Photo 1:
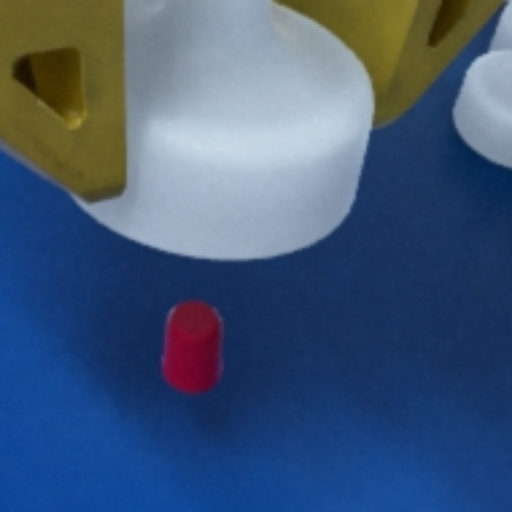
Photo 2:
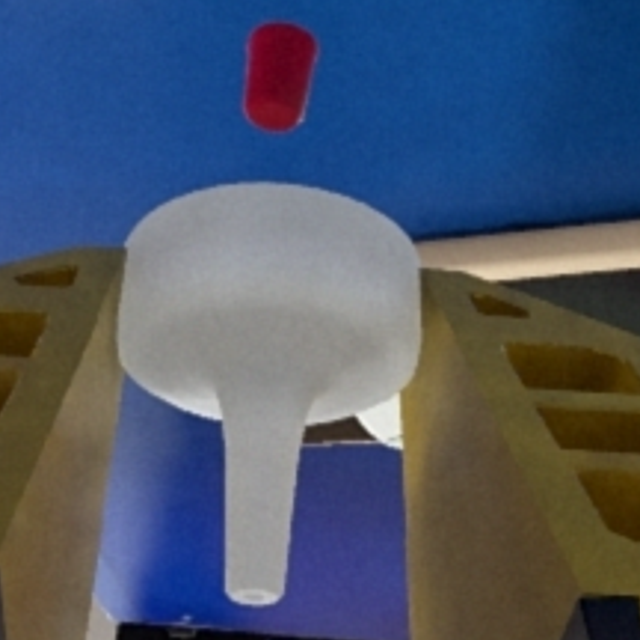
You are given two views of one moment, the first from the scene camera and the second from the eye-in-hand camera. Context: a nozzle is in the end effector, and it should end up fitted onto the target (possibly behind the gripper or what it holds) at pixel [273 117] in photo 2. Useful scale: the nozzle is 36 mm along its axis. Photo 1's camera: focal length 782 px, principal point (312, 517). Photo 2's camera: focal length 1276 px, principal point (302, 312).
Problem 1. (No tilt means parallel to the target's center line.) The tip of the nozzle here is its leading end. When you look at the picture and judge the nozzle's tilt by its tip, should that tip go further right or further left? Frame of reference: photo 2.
The tip should go further right.
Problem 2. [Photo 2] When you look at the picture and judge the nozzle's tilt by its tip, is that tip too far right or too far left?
The tip is too far left.
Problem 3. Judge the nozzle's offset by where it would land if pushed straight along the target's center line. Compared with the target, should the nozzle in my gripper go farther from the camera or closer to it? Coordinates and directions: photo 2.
It should go farther from the camera.
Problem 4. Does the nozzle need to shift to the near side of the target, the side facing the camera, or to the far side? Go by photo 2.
far
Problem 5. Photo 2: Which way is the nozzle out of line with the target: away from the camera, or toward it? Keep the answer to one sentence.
It is out of line toward the camera.
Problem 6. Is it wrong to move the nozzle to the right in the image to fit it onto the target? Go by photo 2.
Yes
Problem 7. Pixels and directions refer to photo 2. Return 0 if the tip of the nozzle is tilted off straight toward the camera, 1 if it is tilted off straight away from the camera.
1
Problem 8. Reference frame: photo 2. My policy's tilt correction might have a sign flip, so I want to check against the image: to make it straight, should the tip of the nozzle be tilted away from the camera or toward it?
The tip should be tilted toward the camera.
